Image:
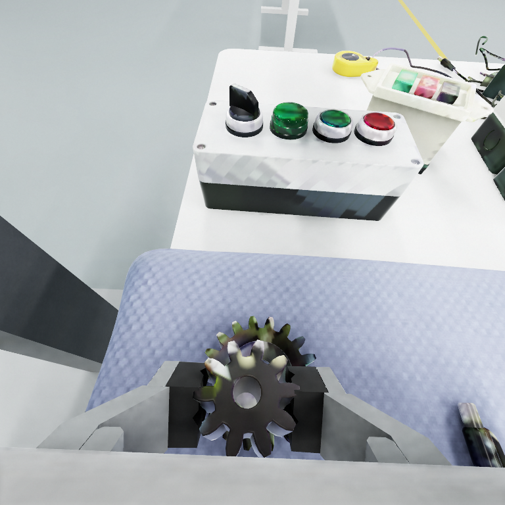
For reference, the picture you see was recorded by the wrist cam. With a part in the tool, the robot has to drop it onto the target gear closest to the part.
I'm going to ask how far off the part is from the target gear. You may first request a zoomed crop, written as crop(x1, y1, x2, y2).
crop(70, 225, 350, 505)
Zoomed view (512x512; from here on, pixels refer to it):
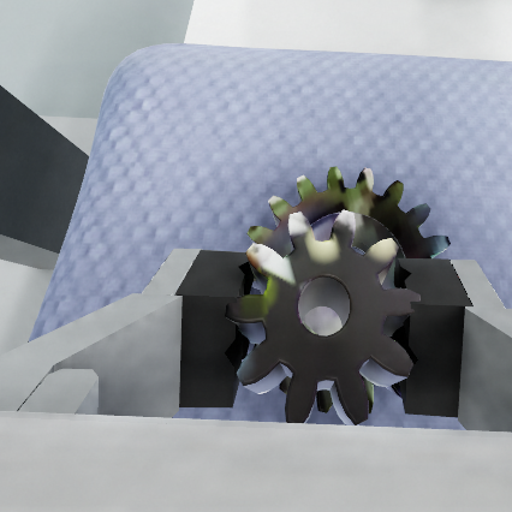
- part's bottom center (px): [321, 329]
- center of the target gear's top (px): [348, 274]
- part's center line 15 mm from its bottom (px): [322, 316]
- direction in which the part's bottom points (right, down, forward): [-0.03, 0.62, 0.78]

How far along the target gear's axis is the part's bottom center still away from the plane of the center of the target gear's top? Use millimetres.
Unclear from nearly end-on: about 4 to 16 mm. A side view would help.
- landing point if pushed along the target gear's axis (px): [321, 330]
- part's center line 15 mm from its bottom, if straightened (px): [322, 328]

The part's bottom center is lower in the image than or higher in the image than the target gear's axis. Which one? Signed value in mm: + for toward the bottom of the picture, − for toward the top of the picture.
10.7

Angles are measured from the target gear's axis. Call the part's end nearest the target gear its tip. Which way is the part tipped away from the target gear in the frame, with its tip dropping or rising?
dropping

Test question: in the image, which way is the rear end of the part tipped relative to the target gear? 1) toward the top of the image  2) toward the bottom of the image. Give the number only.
1

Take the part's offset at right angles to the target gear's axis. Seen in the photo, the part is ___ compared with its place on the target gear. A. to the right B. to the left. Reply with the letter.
B
